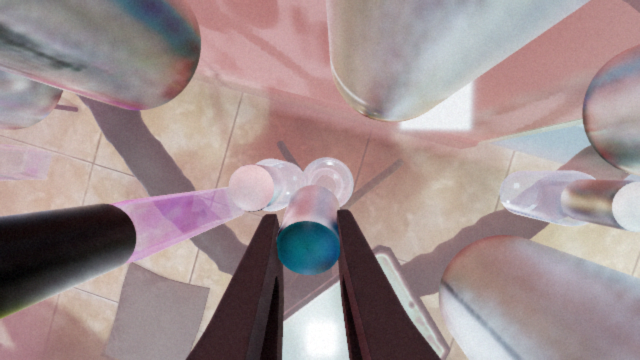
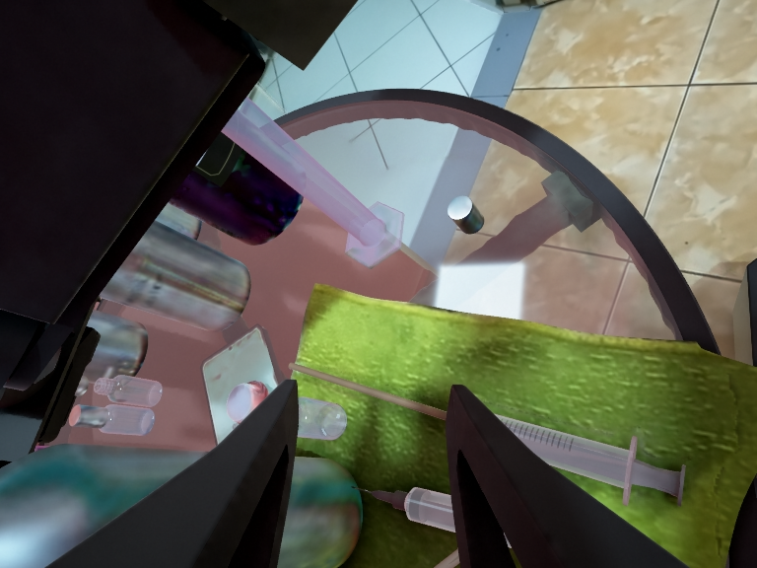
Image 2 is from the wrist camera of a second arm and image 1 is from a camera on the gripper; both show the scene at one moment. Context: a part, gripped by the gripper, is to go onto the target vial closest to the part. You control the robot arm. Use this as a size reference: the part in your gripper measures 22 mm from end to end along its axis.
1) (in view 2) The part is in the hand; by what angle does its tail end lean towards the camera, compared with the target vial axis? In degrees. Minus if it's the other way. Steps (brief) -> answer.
If it were straight, the part would be seen about 65° from end-on
It's seen about 45° from end-on
Its tail end leans 65 - 45 = 20° towards the camera, so its leading end points away from the camera
=> 20

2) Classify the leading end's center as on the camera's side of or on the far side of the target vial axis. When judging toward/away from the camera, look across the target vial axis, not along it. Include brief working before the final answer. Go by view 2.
Leading end at (79, 386), target vial at (98, 385)
Gap along the axis ≈ 16.9 mm
Pushed straight on, it lands at (100, 389)
Its miss has a component of 4.0 px towards the camera
Scale that way ≈ 0.63 px/mm
Offset = 4.0 / 0.63 = 6.3 mm
=> Camera's side
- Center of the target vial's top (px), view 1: (324, 186)
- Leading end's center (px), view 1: (313, 208)
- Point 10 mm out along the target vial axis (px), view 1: (323, 187)
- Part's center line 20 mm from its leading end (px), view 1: (308, 245)
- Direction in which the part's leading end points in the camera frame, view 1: [0.05, -0.37, 0.93]
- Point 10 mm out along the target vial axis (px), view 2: (85, 383)
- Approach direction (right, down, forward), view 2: [0.52, 0.33, 0.78]
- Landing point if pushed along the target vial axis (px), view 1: (317, 203)

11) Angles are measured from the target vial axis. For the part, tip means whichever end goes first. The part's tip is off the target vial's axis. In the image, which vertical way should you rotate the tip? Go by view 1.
Down

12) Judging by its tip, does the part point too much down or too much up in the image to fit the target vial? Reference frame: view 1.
up
